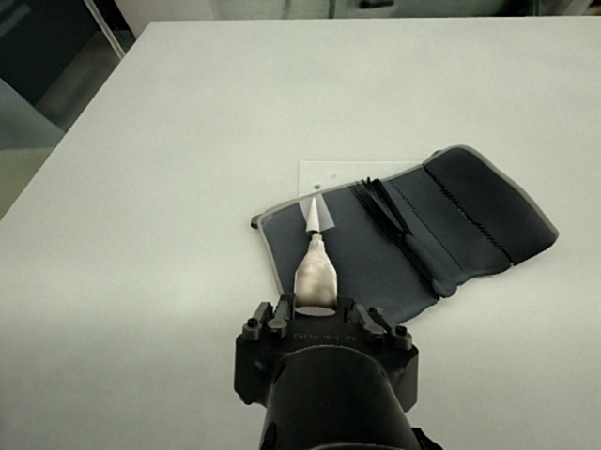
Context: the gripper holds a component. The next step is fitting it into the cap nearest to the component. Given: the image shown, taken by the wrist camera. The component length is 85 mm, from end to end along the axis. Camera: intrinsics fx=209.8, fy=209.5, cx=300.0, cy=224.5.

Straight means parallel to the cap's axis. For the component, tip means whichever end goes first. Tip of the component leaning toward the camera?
No
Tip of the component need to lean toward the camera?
Yes
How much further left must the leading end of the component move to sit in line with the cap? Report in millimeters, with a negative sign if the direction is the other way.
5
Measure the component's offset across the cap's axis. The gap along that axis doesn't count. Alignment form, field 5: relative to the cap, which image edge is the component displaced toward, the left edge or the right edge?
Right edge
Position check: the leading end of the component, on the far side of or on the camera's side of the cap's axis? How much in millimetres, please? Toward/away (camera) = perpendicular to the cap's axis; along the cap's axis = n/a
Hard to tell from this view: somewhere between 3 mm to the far side and 14 mm to the far side. A closer look or another angle would help.
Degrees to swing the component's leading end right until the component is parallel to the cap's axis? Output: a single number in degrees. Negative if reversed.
0
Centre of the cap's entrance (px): (312, 232)
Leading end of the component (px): (316, 236)
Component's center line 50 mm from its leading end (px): (315, 276)
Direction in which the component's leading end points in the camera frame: [0.07, -0.83, 0.56]
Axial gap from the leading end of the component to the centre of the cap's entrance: 2 mm
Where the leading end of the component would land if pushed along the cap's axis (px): (316, 235)
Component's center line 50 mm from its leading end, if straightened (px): (316, 277)
